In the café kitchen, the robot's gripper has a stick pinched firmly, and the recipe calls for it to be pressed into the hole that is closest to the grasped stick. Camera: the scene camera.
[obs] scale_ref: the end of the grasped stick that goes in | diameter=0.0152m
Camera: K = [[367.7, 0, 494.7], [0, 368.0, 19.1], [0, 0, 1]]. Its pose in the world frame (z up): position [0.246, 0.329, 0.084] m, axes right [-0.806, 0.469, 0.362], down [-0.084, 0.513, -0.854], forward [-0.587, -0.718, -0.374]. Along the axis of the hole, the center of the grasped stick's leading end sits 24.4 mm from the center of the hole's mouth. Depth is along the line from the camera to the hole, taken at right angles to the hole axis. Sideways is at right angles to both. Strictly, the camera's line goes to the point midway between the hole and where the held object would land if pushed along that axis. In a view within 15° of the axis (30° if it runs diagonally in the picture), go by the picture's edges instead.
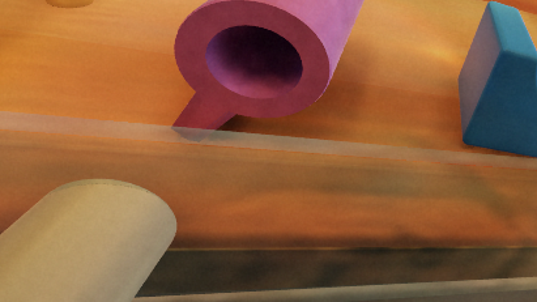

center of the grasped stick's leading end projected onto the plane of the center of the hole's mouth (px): [212, 100]

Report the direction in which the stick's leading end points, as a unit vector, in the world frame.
[-0.38, -0.92, -0.06]
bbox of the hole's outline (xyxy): [205, 25, 302, 98]
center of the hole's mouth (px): [255, 63]
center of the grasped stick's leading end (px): [113, 219]

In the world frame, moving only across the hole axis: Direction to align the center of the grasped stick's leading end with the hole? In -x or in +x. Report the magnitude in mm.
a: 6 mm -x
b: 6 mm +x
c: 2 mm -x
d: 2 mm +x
a
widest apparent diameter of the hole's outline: 99 px
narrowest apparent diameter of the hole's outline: 70 px

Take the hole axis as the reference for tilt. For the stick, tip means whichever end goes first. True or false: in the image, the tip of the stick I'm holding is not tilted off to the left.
True

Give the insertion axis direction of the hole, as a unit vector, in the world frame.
[-0.36, -0.93, 0.00]

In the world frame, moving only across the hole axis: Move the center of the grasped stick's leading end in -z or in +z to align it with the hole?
+z

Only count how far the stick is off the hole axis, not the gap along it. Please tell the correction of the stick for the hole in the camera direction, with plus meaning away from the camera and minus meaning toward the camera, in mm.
-12 mm

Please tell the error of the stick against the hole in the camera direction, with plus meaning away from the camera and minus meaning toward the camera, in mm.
+12 mm
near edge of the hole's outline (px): [279, 34]
